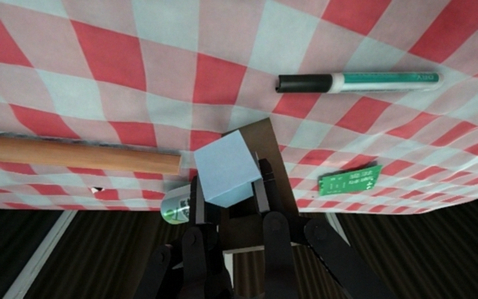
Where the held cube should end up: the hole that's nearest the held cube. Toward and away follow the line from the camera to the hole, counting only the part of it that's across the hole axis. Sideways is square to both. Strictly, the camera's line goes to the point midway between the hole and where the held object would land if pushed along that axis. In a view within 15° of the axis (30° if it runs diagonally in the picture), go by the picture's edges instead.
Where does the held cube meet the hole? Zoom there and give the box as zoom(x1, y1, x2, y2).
zoom(200, 120, 320, 240)
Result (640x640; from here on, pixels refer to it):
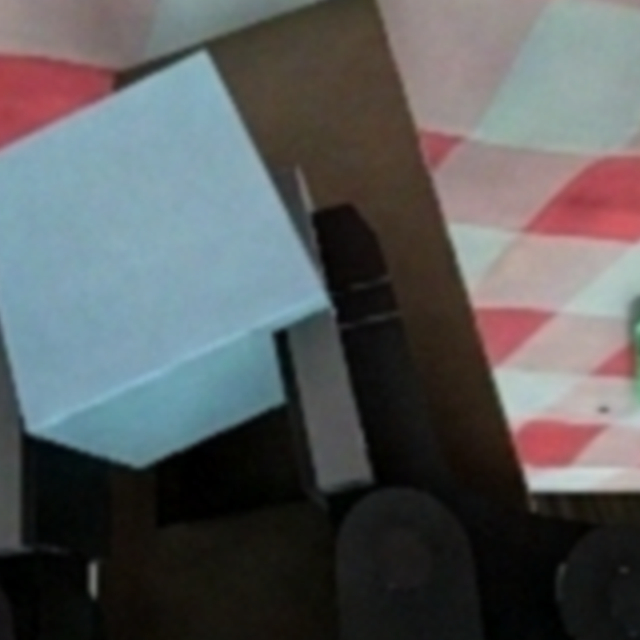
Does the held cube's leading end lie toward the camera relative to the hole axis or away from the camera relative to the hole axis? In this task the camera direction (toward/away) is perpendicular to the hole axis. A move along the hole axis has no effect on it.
Away
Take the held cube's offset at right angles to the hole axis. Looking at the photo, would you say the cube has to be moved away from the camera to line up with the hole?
No
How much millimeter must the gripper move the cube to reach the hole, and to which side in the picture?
1.8 mm to the right
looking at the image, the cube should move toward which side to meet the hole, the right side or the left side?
the right side
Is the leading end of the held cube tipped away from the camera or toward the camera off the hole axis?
Away
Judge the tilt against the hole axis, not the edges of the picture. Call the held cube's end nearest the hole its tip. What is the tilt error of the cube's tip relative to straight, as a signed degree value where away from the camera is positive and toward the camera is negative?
+14.0°
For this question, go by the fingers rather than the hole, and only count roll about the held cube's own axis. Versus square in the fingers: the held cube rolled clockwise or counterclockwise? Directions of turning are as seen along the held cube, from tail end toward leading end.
Counterclockwise
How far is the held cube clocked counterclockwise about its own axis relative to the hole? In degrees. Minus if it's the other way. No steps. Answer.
13.8
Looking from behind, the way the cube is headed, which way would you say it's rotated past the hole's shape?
Counterclockwise.
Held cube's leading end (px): (204,308)
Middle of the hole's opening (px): (269,369)
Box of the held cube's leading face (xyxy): [72, 166, 361, 471]
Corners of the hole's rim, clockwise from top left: (152,288), (369,228), (427,477), (154,530)
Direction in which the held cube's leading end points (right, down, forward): [0.26, 0.44, 0.86]
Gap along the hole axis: 8.5 mm
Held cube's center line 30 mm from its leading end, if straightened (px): (113,199)
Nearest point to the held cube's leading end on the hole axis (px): (250,345)
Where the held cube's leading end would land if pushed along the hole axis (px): (225,333)
